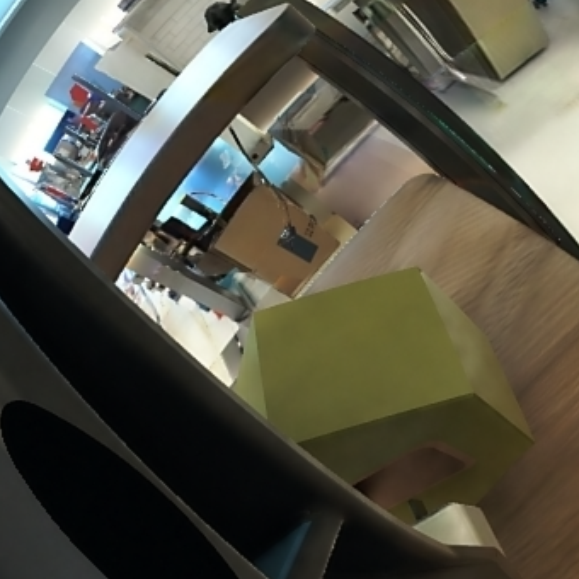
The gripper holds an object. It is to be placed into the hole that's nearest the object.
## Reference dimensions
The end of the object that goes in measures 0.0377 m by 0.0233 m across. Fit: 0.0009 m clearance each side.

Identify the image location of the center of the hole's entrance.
[391, 486]

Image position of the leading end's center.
[397, 512]

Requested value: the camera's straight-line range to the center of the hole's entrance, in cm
13.0 cm

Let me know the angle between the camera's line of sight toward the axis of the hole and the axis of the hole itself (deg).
69

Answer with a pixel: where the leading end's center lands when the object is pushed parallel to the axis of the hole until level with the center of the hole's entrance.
[390, 487]

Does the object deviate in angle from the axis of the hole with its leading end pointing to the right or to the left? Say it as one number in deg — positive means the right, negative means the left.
-8

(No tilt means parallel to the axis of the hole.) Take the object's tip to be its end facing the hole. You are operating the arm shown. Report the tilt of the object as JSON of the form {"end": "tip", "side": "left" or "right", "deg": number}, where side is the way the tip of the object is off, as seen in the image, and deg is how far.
{"end": "tip", "side": "left", "deg": 8}

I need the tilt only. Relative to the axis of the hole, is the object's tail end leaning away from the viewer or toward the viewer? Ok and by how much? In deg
1 degree toward

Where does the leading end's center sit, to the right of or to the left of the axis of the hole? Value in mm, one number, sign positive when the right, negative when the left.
-0.4

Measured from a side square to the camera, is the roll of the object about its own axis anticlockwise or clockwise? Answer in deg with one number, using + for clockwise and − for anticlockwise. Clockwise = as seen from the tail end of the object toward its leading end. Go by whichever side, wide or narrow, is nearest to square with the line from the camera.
-28

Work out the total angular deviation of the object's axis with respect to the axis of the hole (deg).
9

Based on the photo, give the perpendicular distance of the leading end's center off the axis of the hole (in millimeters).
0.4
